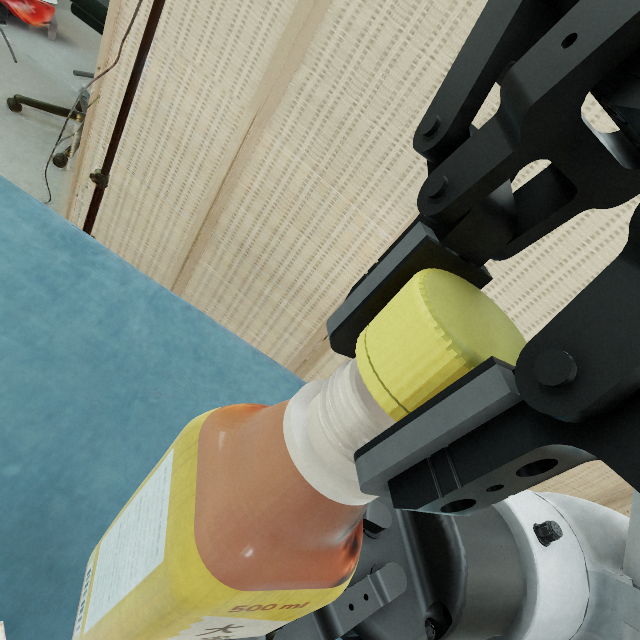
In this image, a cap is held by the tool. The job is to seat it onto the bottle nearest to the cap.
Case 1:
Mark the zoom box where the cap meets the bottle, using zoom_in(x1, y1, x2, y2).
zoom_in(310, 280, 510, 480)
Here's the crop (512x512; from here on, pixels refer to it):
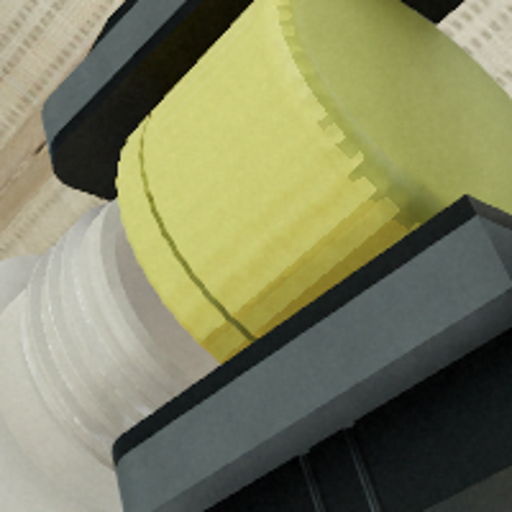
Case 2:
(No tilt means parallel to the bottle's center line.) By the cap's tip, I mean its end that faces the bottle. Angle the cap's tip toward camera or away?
toward
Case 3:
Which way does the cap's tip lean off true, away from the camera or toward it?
Away
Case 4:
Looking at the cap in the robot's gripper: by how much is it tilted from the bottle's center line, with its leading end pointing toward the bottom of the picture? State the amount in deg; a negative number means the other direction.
1
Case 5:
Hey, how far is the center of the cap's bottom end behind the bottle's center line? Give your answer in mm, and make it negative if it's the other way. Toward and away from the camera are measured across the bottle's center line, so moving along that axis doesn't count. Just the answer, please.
0
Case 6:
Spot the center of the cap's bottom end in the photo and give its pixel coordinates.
(258, 256)
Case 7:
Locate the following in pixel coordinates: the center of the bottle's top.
(211, 296)
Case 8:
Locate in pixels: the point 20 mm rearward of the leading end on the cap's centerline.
(421, 112)
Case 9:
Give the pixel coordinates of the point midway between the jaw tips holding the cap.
(198, 289)
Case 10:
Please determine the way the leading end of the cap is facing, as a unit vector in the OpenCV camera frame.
[-0.51, 0.64, 0.58]
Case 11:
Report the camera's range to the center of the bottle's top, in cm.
10.1 cm
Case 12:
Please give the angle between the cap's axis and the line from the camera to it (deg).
57°
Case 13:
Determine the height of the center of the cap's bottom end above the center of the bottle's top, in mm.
7 mm
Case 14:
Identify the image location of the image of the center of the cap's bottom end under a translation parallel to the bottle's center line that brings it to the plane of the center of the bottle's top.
(211, 296)
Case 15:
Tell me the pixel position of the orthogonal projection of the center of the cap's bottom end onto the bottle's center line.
(258, 256)
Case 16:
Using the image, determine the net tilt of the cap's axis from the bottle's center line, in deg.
2°
